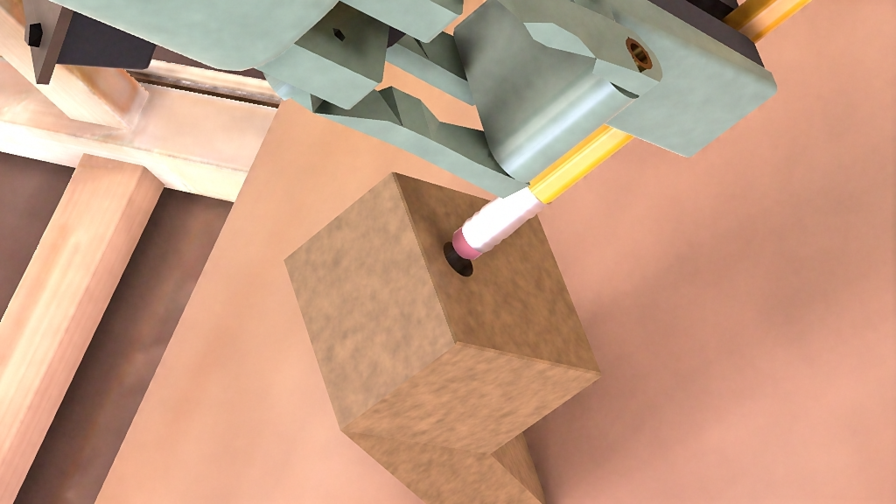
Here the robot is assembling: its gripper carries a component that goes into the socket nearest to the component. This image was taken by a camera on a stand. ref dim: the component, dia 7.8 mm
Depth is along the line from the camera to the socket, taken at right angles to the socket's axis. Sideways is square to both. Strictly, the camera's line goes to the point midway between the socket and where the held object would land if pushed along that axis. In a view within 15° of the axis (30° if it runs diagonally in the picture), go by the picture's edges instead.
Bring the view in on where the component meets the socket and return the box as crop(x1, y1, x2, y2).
crop(370, 170, 530, 330)
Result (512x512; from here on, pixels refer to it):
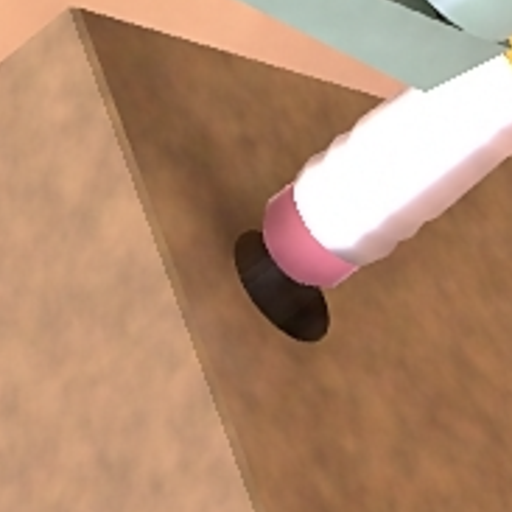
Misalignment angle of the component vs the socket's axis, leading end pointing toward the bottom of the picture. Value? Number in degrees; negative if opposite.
0
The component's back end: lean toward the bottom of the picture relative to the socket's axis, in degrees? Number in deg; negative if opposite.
0
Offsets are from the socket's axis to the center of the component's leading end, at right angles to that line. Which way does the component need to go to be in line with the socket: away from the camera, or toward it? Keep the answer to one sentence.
It needs to go away from the camera.
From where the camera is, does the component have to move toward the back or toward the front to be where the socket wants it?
back
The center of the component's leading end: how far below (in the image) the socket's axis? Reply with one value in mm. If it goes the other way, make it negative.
-1
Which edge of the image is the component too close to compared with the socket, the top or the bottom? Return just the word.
top
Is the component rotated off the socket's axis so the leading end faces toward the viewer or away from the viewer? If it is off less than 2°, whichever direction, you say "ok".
ok
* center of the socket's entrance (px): x=281, y=286
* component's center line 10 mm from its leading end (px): x=402, y=165
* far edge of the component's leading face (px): x=310, y=236
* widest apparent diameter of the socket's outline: 132 px
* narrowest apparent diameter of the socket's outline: 64 px
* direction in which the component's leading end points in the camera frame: [-0.69, 0.54, 0.48]
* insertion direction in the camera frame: [-0.69, 0.53, 0.49]
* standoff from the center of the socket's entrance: 3 mm
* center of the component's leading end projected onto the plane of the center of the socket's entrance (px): x=262, y=273
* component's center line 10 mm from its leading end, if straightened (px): x=402, y=166
